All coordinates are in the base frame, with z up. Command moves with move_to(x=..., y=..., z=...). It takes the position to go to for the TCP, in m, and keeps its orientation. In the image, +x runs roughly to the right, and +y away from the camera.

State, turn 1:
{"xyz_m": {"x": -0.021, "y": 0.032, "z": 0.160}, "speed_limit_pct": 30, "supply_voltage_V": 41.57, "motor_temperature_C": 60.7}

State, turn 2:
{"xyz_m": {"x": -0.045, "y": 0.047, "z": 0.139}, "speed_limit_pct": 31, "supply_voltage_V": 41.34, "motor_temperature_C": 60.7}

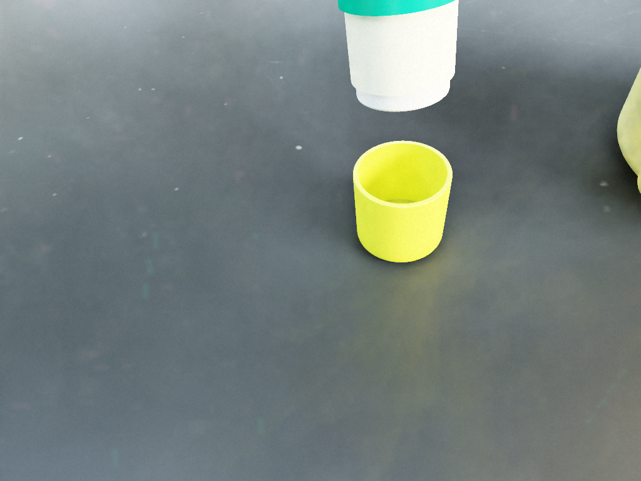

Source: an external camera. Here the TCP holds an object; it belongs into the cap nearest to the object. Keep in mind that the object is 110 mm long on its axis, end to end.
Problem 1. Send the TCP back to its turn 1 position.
move_to(x=-0.021, y=0.032, z=0.160)
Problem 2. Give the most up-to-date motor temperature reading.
60.7 C
